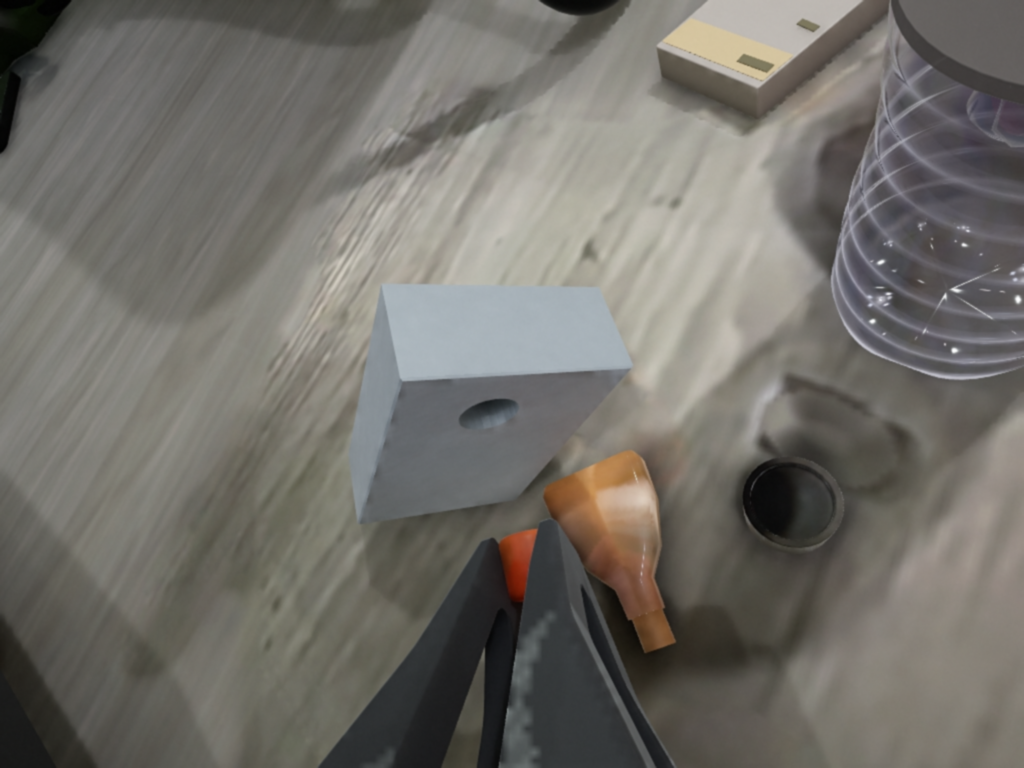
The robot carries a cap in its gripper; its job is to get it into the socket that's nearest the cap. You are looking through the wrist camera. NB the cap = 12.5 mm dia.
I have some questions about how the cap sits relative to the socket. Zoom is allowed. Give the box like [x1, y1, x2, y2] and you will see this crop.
[380, 390, 600, 610]
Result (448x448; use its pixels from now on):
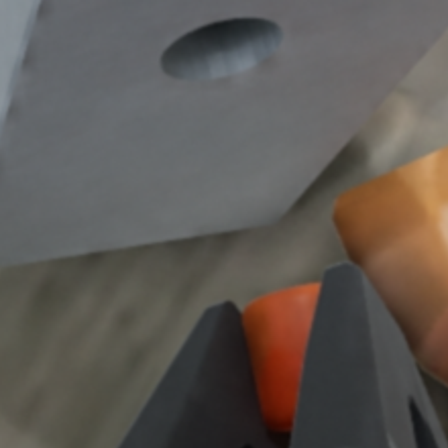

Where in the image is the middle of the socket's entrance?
[222, 50]

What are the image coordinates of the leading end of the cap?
[295, 295]

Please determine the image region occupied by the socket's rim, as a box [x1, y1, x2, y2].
[159, 17, 283, 80]

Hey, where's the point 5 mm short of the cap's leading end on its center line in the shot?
[304, 341]

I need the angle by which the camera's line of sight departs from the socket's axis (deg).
65°

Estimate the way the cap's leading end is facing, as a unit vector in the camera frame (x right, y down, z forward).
[-0.20, -0.88, 0.43]

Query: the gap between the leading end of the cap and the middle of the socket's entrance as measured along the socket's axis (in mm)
28 mm

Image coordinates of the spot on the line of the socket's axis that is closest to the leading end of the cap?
[285, 280]

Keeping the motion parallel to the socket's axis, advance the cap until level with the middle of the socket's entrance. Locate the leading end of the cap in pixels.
[233, 75]

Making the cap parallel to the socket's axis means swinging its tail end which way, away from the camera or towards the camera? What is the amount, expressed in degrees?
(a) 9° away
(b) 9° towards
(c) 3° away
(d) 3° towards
d

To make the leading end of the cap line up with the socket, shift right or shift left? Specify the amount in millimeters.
Left, 1 mm

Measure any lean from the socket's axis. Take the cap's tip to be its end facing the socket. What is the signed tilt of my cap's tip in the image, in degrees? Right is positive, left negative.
4°

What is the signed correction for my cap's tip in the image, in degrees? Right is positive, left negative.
-4°

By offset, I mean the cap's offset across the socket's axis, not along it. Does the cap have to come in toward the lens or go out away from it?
in

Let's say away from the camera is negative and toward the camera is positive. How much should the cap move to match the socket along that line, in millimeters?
+8 mm
